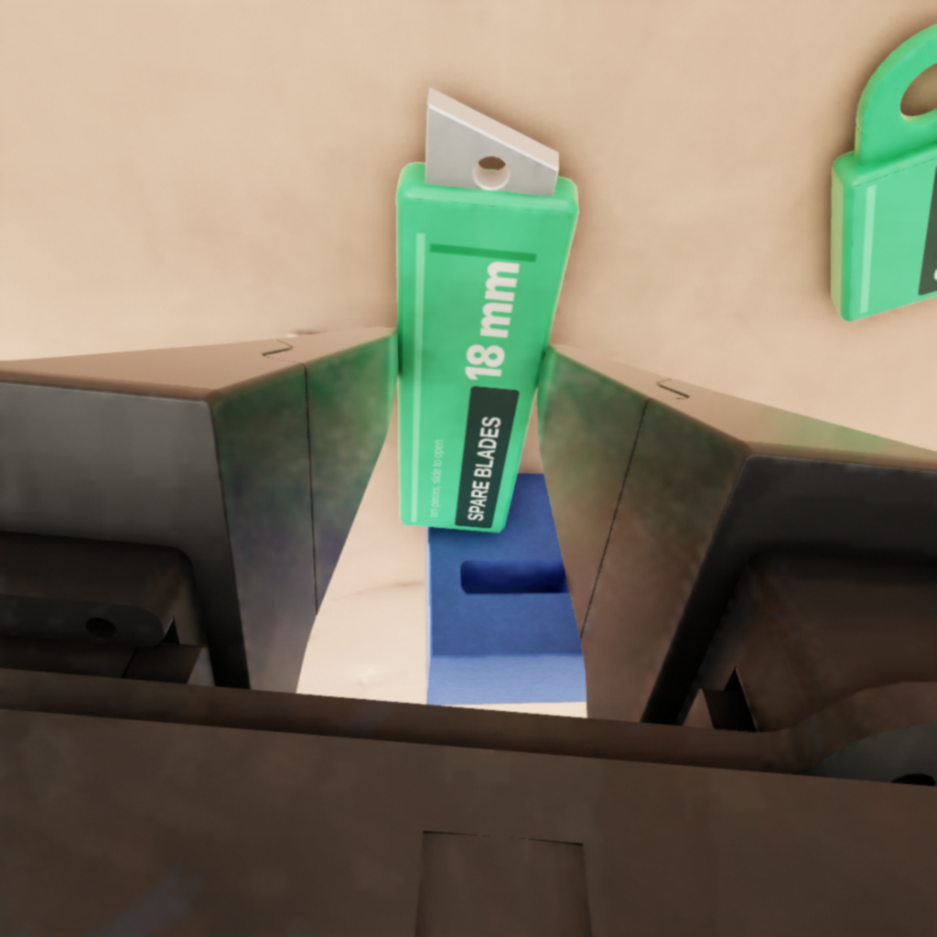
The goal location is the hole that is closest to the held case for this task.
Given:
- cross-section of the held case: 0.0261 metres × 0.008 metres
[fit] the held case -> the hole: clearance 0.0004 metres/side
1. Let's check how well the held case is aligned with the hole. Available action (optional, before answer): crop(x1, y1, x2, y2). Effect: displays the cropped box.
crop(100, 130, 650, 680)
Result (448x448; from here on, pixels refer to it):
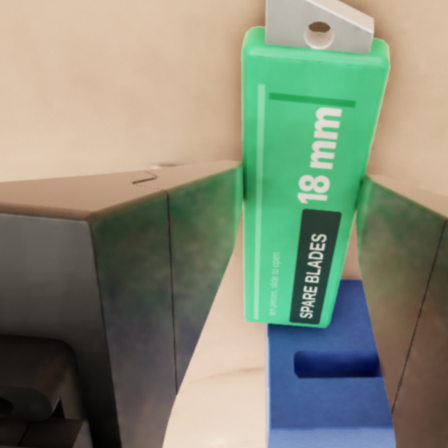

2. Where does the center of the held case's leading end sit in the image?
(287, 316)

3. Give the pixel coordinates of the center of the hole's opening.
(339, 363)

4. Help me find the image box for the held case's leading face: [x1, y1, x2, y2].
[245, 302, 328, 329]

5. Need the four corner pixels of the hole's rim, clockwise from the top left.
(293, 350), (382, 350), (386, 377), (294, 378)

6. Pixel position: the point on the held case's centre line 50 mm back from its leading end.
(299, 206)

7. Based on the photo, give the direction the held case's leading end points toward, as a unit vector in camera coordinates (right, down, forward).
[-0.08, 0.57, 0.82]

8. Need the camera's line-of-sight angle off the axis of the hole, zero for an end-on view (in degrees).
28 degrees

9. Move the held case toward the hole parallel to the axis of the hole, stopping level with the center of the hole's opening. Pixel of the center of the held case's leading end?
(287, 317)

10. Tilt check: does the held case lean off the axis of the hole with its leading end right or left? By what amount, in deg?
0 degrees

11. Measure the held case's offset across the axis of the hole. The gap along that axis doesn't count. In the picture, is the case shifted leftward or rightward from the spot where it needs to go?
It's shifted leftward.

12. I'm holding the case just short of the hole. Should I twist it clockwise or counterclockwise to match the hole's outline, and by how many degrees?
Counterclockwise, 6 degrees.

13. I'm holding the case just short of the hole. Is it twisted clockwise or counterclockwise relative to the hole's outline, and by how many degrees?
Clockwise, 6 degrees.

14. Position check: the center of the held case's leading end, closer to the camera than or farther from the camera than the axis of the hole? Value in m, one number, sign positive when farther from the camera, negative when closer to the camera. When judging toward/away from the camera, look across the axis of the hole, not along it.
0.0119
